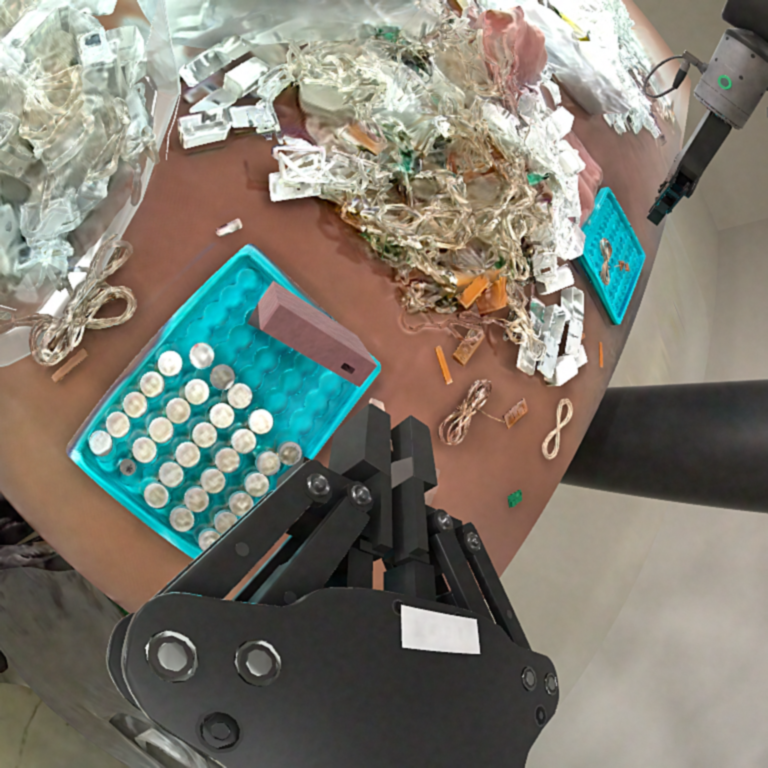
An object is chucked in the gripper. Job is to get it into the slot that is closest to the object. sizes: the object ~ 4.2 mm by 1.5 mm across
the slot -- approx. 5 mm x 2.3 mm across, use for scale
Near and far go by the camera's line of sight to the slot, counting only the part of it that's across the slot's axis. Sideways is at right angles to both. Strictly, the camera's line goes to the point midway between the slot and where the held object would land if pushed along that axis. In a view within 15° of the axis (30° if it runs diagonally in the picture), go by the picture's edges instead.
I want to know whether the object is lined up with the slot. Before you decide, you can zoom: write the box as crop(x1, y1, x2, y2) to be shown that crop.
crop(300, 340, 400, 440)
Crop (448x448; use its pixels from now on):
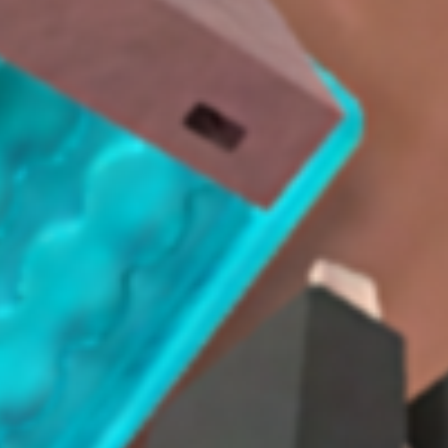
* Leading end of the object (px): (341, 276)
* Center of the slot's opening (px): (215, 127)
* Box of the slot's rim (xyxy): [180, 100, 249, 154]
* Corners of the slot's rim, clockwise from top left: (198, 100), (249, 131), (231, 154), (180, 123)
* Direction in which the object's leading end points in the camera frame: [-0.12, -0.53, 0.84]
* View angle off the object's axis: 35°
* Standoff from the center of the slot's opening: 20 mm
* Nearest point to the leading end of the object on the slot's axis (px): (288, 267)
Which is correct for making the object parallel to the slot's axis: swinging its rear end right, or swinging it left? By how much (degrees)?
Unclear from this view: somewhere between 1° right and 38° right. A closer look or another angle would help.
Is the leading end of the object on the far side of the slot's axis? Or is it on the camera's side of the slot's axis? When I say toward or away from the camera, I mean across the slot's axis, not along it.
Far side
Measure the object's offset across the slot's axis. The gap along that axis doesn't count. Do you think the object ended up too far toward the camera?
No
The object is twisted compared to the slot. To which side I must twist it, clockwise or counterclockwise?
Clockwise
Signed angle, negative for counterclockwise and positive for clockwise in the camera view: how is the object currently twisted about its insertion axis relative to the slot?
-12°
